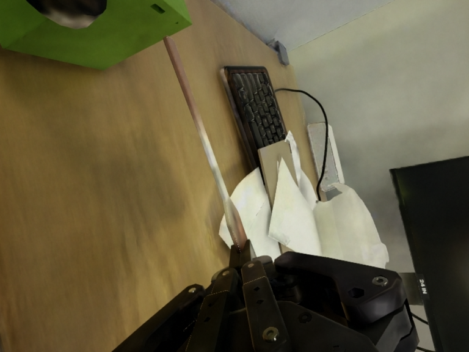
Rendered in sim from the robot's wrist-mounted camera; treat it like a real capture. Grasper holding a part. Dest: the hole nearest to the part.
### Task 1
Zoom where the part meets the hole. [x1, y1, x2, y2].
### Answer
[90, 0, 230, 140]
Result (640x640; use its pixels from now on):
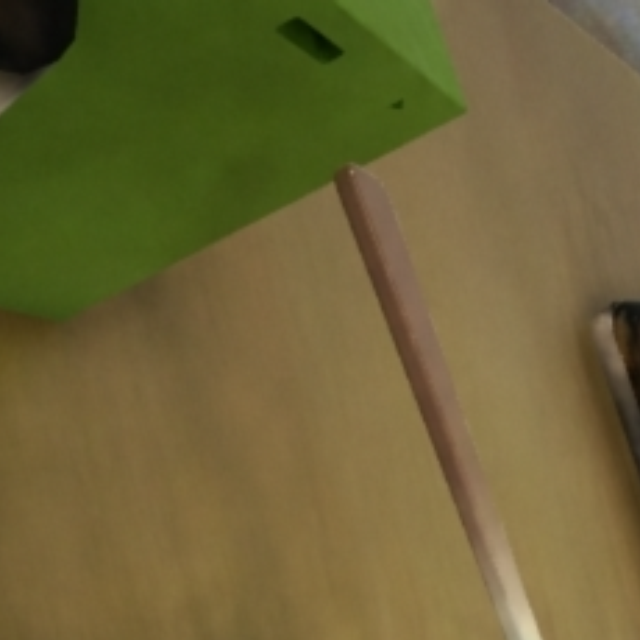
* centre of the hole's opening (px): (311, 41)
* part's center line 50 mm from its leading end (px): (489, 543)
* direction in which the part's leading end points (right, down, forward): [-0.33, -0.93, -0.15]
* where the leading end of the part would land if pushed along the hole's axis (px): (314, 55)
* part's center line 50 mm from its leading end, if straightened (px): (489, 543)
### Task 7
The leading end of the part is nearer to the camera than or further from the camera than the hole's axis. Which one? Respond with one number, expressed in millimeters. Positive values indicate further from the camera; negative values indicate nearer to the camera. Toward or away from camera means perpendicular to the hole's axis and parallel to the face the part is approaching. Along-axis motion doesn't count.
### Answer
+3.3
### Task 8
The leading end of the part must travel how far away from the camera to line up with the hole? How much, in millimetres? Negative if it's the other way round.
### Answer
-3.3
